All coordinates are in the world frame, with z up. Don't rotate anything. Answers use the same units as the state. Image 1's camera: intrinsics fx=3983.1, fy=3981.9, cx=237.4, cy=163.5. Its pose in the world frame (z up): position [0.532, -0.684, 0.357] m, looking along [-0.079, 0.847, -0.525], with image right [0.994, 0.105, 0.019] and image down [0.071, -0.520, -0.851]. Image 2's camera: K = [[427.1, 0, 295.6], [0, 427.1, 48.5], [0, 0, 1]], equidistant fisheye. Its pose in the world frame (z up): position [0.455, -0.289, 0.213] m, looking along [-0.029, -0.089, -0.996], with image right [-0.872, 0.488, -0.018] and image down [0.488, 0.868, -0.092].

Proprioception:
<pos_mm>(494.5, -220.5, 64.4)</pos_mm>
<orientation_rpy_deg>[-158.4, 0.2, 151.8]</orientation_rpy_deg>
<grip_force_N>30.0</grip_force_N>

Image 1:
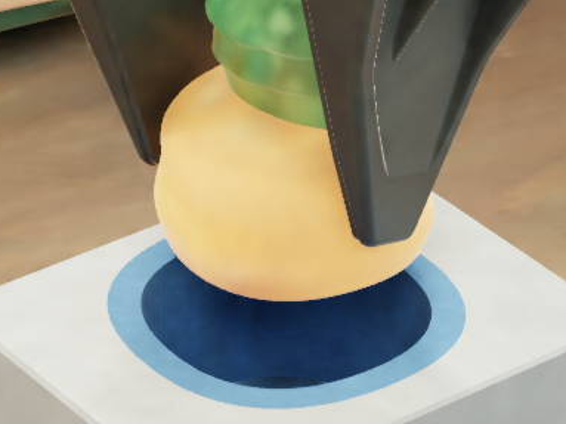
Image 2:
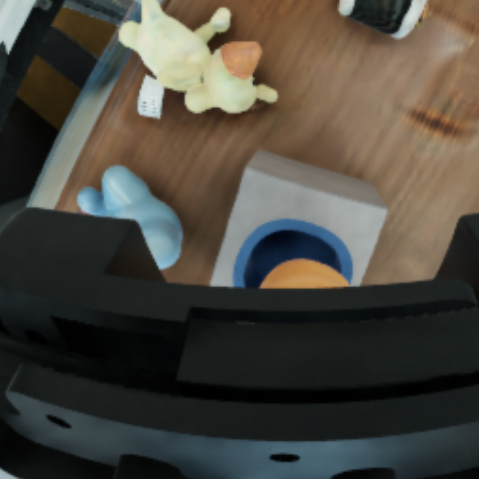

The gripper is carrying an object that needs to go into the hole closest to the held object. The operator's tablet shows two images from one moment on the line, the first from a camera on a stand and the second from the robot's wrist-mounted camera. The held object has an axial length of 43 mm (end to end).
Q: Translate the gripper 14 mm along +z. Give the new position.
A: (494.5, -220.5, 78.4)

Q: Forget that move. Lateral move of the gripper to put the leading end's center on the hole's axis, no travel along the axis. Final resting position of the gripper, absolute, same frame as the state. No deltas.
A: (494.8, -229.8, 64.4)

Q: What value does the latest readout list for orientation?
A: [-158.4, 0.2, 151.8]
